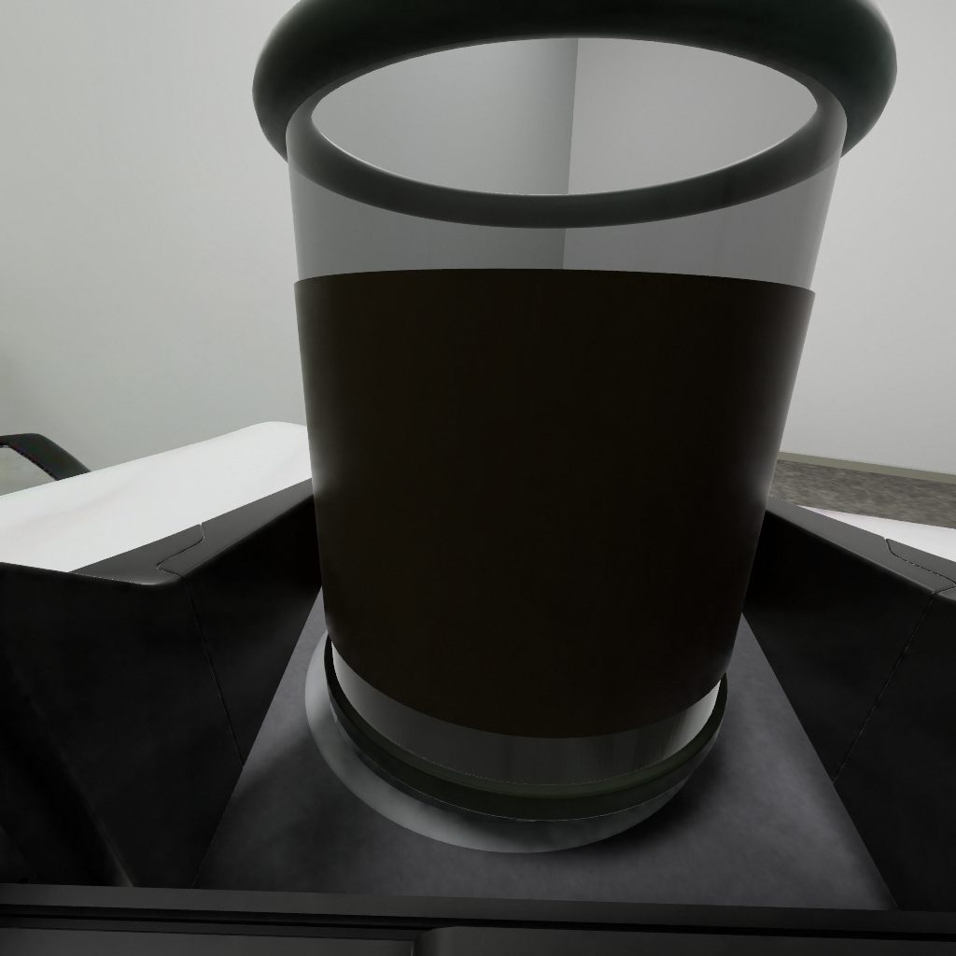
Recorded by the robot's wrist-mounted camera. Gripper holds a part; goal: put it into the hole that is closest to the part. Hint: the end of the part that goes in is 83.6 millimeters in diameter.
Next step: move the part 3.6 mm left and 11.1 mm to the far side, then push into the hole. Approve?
No. Tilt the part's top 3.8 deg to the near side, pivoting on its bottom. Then make that move, and push it straight in.
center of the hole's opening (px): (503, 651)
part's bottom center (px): (518, 644)
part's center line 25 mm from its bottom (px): (525, 542)
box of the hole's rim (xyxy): [329, 564, 684, 820]
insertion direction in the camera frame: [-0.01, 0.94, 0.35]
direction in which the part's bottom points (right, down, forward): [-0.03, 0.96, 0.29]
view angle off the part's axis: 54.7 deg
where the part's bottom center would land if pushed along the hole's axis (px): (516, 684)
